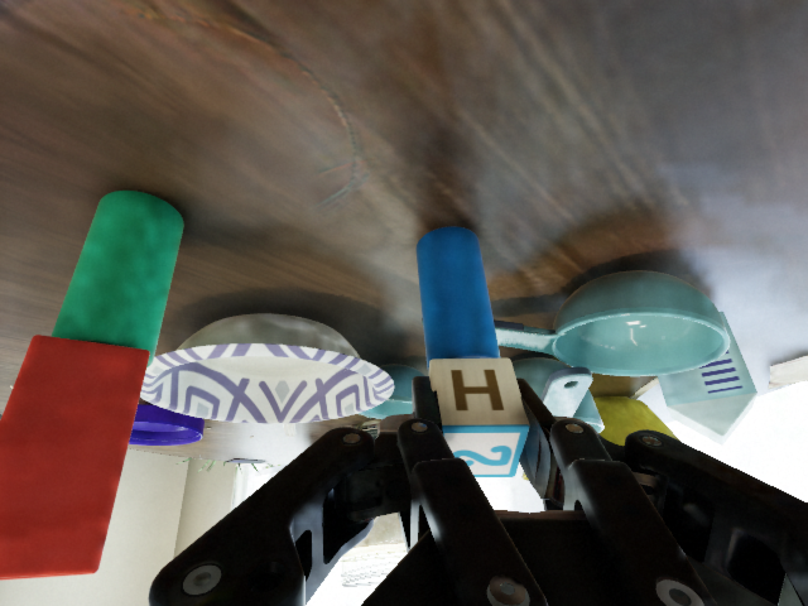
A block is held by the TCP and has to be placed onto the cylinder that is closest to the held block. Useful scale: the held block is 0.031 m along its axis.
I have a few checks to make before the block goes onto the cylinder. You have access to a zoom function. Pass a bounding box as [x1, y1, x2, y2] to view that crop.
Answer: [360, 330, 520, 490]
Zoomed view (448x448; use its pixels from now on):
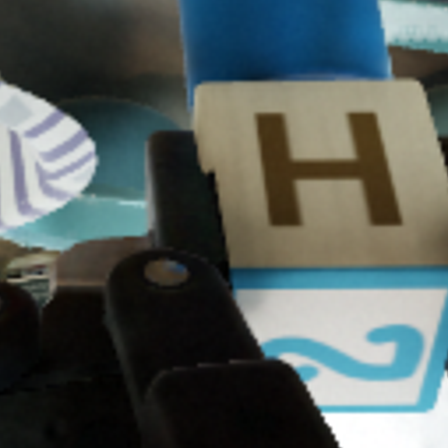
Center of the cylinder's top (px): (291,109)
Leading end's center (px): (297,151)
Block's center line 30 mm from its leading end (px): (330,342)
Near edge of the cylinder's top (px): (286,72)
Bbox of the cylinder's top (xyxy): [190, 71, 395, 142]
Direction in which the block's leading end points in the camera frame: [-0.02, -0.62, 0.79]
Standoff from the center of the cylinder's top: 6.2 mm
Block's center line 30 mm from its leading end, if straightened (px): (328,378)
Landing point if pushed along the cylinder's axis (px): (291,109)
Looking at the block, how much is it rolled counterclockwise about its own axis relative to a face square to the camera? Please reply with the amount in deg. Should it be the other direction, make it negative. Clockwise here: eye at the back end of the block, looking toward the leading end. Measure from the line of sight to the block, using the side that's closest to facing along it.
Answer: -11
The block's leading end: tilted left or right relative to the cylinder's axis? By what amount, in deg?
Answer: Left, 1°
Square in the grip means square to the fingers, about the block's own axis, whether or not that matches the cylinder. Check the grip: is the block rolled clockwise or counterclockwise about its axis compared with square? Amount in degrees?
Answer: Counterclockwise, 2°
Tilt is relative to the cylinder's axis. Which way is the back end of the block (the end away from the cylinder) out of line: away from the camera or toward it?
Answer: Toward it
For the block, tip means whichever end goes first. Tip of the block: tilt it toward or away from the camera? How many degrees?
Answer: Toward, 23°
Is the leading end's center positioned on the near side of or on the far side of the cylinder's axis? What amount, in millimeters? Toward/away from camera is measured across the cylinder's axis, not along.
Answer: Near side, 0.1 mm
